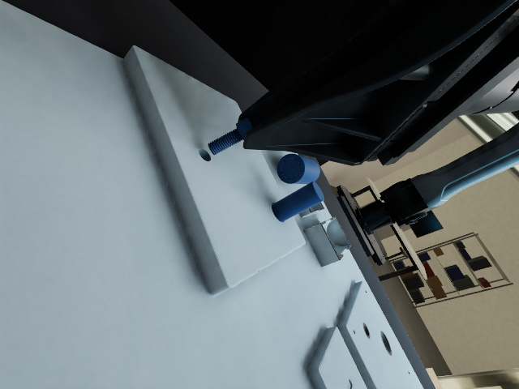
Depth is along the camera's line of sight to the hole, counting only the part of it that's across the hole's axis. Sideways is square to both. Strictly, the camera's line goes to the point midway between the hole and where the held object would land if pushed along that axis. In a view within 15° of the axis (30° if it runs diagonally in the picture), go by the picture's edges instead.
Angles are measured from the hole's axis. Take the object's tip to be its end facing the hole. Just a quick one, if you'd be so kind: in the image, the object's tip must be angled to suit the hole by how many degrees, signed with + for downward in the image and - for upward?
+11°
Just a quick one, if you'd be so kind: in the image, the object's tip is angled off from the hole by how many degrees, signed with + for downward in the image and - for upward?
-11°
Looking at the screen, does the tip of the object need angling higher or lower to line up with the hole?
Lower
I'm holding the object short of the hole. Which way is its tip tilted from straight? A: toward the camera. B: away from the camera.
A
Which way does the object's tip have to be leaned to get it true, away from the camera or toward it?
Away
